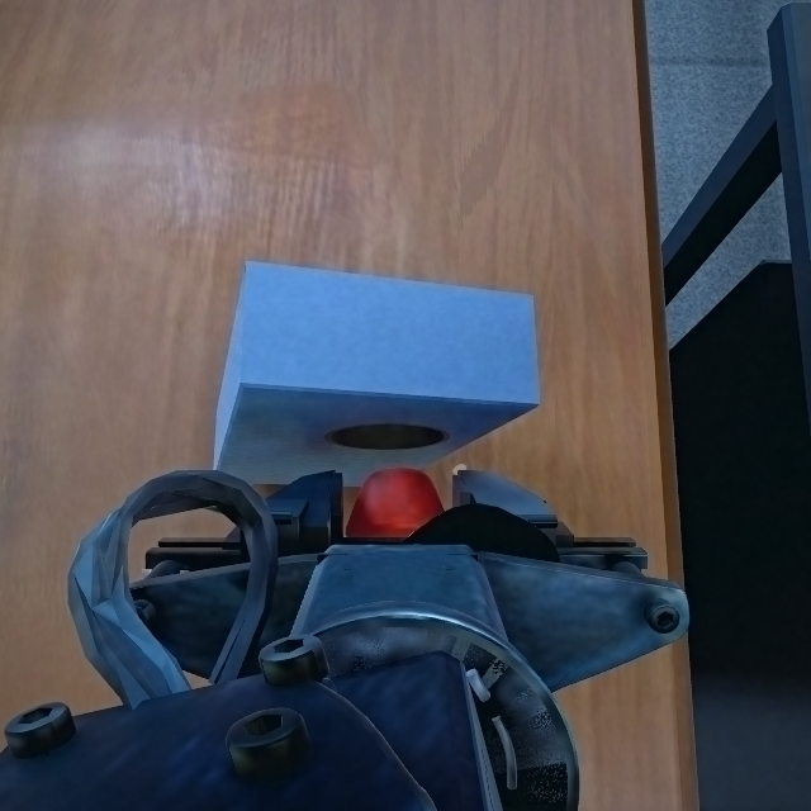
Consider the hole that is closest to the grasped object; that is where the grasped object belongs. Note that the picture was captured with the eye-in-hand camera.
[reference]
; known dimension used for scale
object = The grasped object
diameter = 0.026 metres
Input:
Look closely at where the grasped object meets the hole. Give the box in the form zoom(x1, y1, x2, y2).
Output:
zoom(260, 360, 500, 600)
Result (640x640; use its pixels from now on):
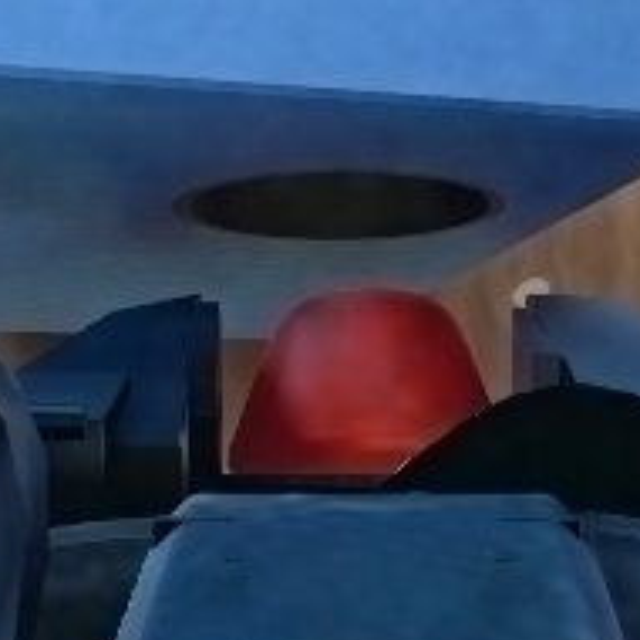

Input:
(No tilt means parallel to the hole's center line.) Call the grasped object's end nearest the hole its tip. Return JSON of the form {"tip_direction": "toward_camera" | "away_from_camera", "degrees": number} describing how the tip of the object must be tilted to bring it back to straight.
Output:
{"tip_direction": "toward_camera", "degrees": 5}

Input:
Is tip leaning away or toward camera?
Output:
away

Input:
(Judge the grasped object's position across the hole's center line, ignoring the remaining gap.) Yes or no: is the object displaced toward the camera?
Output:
No

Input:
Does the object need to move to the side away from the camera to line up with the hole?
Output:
No
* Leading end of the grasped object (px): (367, 297)
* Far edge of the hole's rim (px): (340, 239)
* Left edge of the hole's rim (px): (185, 210)
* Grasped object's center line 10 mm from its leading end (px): (368, 401)
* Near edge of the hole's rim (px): (337, 173)
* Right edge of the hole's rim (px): (491, 207)
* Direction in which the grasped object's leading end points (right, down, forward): [-0.01, -0.94, 0.34]
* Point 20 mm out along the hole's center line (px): (340, 428)
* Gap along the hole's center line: 6.9 mm
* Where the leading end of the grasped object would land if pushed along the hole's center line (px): (366, 225)
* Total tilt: 5 deg
